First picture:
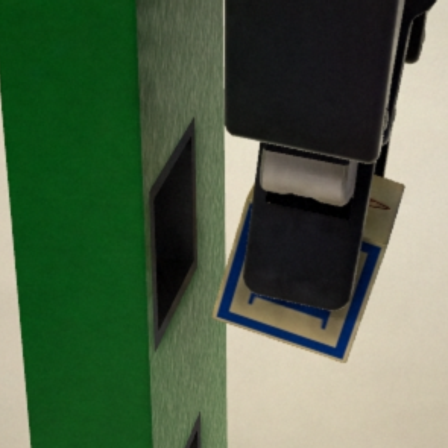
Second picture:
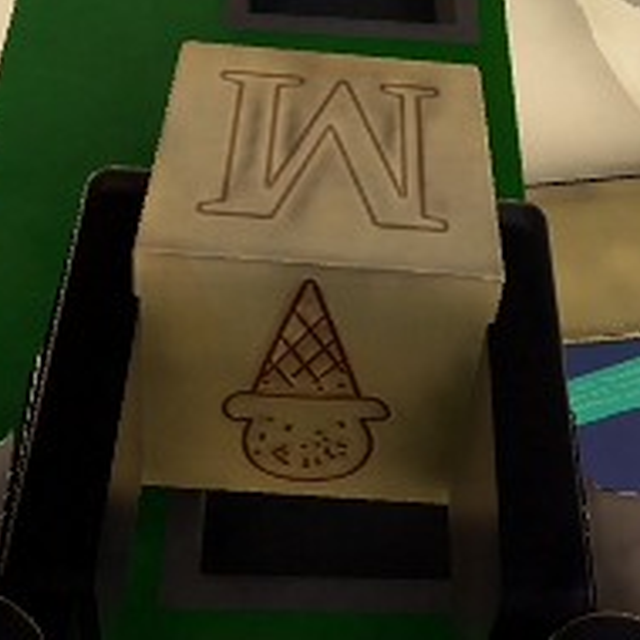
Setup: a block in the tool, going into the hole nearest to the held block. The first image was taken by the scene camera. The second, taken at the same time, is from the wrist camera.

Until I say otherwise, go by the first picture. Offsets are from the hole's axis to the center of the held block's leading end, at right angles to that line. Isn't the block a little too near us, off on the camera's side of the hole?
No

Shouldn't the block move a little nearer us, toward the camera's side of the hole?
Yes

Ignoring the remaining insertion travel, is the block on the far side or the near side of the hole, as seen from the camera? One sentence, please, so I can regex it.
It is on the far side.

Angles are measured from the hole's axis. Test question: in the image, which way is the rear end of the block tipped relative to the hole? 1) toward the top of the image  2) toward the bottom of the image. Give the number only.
2

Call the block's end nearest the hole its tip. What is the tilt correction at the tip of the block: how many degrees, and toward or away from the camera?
6° away from the camera

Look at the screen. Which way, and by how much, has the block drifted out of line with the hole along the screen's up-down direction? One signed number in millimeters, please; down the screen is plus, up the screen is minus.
-2 mm
